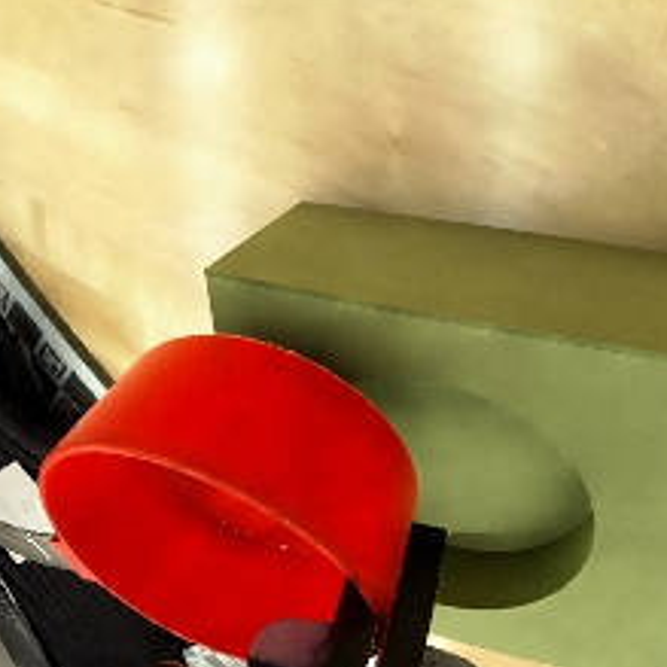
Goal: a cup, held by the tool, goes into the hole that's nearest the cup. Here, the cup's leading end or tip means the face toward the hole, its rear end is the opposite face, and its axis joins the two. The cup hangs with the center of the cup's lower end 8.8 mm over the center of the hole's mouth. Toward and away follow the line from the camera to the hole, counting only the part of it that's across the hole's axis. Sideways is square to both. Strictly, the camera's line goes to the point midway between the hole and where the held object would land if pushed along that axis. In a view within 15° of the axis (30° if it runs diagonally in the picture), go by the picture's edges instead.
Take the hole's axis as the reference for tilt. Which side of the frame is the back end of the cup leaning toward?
Right
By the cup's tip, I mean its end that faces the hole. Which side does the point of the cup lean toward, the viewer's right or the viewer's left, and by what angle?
The viewer's left, 9.2°
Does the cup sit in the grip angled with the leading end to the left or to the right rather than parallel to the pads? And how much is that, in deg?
3.4° right
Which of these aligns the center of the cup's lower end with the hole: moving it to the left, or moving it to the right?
right
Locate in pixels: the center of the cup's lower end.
(265, 455)
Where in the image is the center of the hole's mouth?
(432, 511)
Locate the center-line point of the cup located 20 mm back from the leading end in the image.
(229, 523)
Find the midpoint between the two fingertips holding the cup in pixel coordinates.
(398, 548)
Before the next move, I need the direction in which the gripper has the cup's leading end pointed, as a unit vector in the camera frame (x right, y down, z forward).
[0.27, -0.49, 0.83]
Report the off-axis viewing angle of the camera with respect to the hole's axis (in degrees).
50.2
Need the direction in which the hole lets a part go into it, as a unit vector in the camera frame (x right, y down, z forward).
[0.41, -0.40, 0.82]
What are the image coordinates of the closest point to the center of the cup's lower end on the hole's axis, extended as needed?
(418, 539)
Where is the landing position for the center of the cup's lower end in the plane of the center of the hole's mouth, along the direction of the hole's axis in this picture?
(285, 432)
